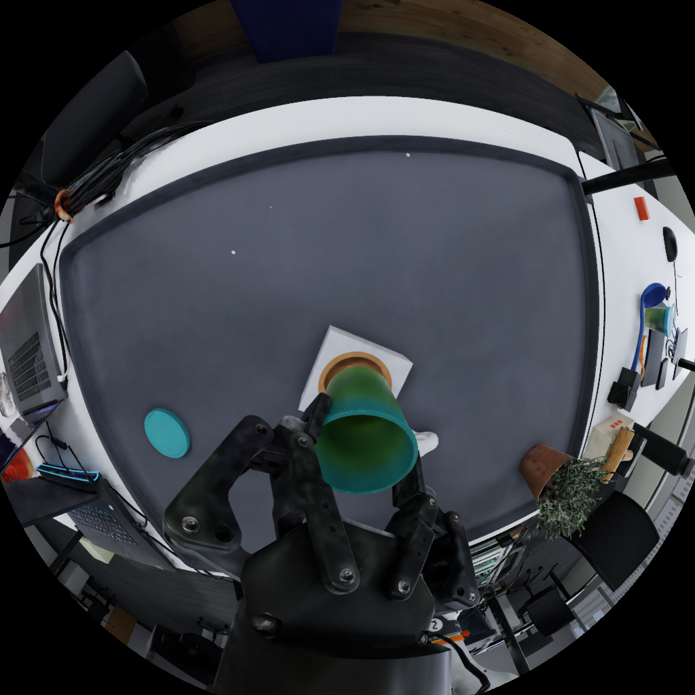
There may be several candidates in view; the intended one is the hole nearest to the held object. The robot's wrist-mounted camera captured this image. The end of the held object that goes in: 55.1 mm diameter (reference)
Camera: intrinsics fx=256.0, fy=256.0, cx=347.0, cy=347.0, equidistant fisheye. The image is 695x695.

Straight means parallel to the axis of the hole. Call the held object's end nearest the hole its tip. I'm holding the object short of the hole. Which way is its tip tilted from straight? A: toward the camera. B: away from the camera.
A
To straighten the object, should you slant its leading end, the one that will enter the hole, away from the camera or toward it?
away
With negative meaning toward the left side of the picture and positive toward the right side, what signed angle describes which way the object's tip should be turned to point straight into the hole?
-7°
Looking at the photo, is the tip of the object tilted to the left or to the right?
To the right.
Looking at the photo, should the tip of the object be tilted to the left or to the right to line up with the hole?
To the left.
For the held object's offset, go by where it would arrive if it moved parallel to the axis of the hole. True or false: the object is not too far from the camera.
True
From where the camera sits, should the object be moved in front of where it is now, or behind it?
behind
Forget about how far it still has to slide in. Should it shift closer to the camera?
No
